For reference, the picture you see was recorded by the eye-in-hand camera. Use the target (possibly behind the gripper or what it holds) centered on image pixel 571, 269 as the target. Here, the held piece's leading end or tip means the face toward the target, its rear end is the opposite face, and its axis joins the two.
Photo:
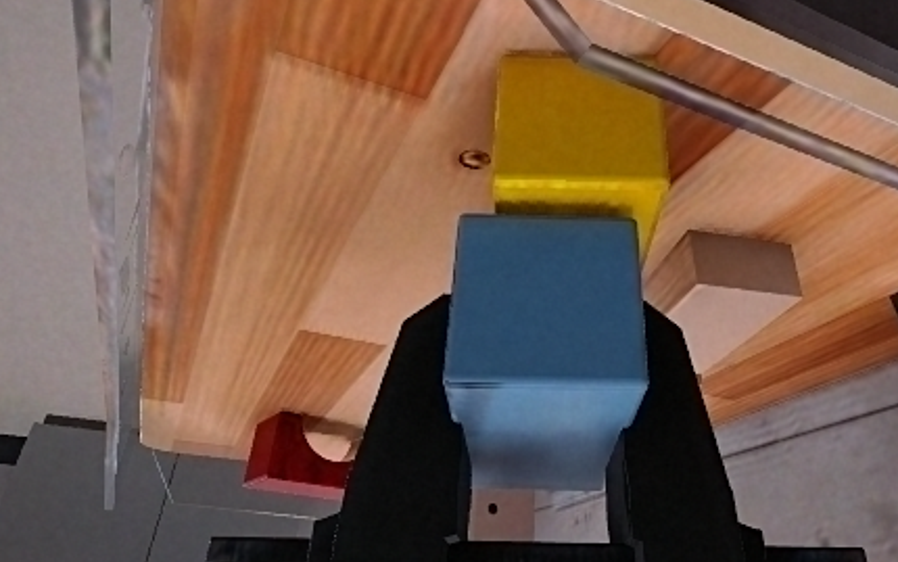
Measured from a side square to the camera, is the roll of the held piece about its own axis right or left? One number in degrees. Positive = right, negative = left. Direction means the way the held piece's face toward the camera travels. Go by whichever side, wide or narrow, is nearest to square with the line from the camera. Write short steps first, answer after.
Across its leading end, its midline runs from [468, 297] to [616, 300]
Square to the camera, that would run from [468, 298] to [616, 299]
So it's rolled about 2° right
Answer: 2
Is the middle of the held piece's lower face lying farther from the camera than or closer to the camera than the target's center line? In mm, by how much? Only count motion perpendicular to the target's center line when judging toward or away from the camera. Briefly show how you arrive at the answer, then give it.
Leading end at [542, 299], target at [571, 269]
Gap along the axis ≈ 3.8 mm
Pushed straight on, it lands at [542, 281]
Its miss has a component of 11.6 px farther from the camera
Scale that way ≈ 2.3 px/mm
Offset = 11.6 / 2.3 = 5.0 mm
Answer: farther, 5.0 mm
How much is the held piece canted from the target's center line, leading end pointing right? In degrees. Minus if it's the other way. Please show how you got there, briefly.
Leading end at [542, 299]
20 mm back along its center line: [541, 399]
If it were straight, that would be at [540, 401]
The difference has a component of 0.7 px right
At about 5.57 px/mm, that's 0.7 / 5.57 = 0.1 mm
Its rear end leans asin(0.1 / 20) = 0° that way
Answer: 0
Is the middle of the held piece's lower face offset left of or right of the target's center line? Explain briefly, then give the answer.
Leading end at [542, 299], target at [571, 269]
Gap along the axis ≈ 3.8 mm
Pushed straight on, it lands at [542, 281]
Its miss has a component of 28.5 px left
Scale that way ≈ 5.1 px/mm
Offset = 28.5 / 5.1 = 5.6 mm
Answer: left
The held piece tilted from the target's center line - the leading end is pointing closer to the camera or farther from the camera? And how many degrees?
farther, 3°
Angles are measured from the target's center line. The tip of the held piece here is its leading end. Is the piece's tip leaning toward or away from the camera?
It's leaning away from the camera.
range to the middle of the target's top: 13.4 cm
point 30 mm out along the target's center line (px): [572, 429]
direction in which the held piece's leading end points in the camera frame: [0.01, -0.80, 0.60]
